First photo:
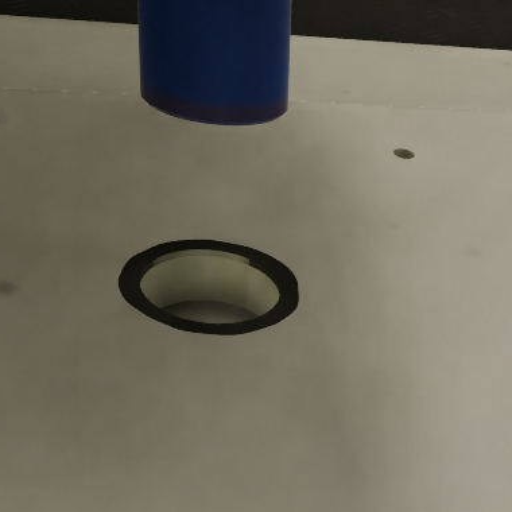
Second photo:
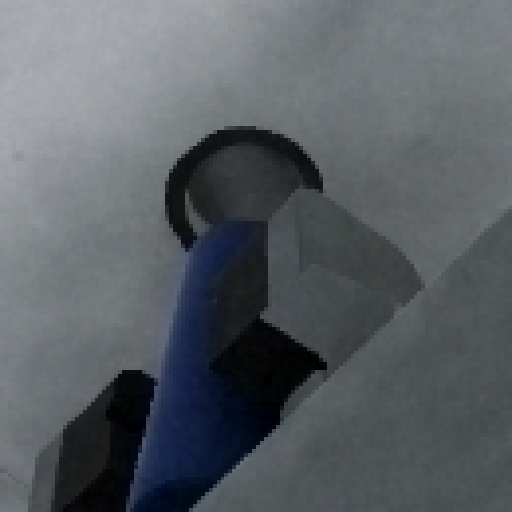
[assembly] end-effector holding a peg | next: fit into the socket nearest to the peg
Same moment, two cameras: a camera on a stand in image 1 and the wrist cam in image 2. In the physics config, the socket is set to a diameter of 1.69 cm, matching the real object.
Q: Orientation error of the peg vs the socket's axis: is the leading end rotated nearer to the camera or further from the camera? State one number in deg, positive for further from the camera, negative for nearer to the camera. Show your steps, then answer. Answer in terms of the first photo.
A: If it were straight, the peg would be seen about 66° from end-on
It's seen about 73° from end-on
Its back end leans 73 - 66 = 7° further from the camera, so its leading end points nearer to the camera
Final answer: -7
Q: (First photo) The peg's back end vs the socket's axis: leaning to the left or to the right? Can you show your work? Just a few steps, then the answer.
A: Leading end at (215,103)
10 mm back along its center line: (215,11)
If it were straight, that would be at (218,15)
The difference has a component of 2.8 px to the left
At about 9.71 px/mm, that's 2.8 / 9.71 = 0.3 mm
Its back end leans asin(0.3 / 10) = 2° that way, so its leading end points to the right
Final answer: left
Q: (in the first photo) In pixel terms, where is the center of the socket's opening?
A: (211,285)
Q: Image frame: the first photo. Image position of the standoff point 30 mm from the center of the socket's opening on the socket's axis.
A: (218,52)
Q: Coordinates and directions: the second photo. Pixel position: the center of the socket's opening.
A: (246,202)
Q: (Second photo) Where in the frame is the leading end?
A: (248,275)
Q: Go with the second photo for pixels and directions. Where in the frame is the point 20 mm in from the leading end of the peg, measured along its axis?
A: (234,370)
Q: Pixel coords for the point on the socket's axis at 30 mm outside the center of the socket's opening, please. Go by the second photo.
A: (248,296)
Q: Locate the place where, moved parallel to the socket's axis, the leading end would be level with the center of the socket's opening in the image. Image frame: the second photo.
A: (247,202)
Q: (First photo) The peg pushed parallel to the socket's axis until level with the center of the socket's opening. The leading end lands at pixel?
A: (210,285)
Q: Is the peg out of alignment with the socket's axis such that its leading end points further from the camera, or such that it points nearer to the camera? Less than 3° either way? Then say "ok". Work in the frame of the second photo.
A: nearer
